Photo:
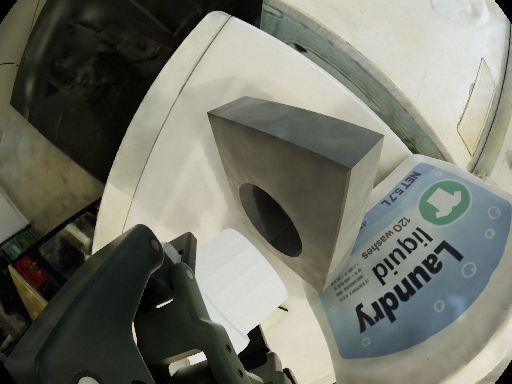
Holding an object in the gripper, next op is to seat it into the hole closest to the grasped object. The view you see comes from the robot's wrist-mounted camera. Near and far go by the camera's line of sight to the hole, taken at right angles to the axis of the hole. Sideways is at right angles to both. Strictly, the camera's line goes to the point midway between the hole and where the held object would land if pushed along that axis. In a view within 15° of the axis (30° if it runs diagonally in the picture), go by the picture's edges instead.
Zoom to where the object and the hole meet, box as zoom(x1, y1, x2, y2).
zoom(180, 160, 370, 350)
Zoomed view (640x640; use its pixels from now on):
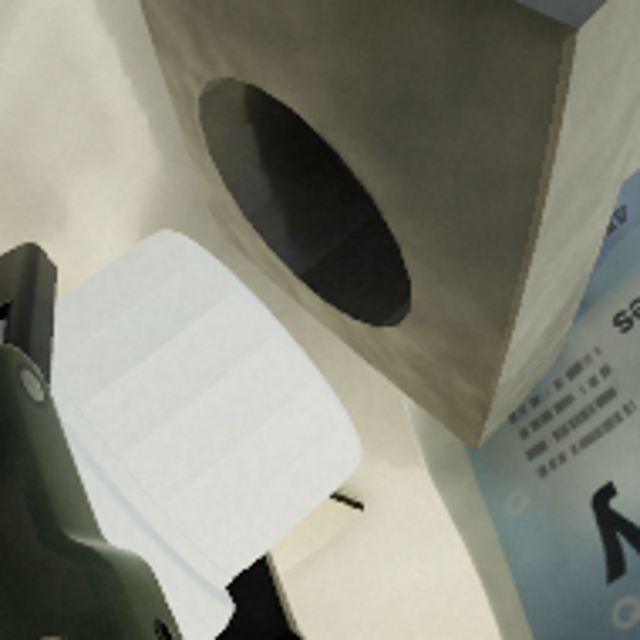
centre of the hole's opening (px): (295, 209)
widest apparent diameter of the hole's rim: 306 px
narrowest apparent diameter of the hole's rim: 112 px
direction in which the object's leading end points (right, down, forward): [0.75, -0.53, 0.38]
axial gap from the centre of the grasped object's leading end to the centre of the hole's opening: 22.6 mm
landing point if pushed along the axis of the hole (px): (345, 274)
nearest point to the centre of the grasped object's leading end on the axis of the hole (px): (206, 280)
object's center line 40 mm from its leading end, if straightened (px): (89, 480)

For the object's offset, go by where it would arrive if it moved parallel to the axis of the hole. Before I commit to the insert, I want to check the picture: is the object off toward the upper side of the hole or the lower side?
It's off toward the lower side in the picture.

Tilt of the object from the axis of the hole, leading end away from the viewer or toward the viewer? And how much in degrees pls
toward, 0.6°
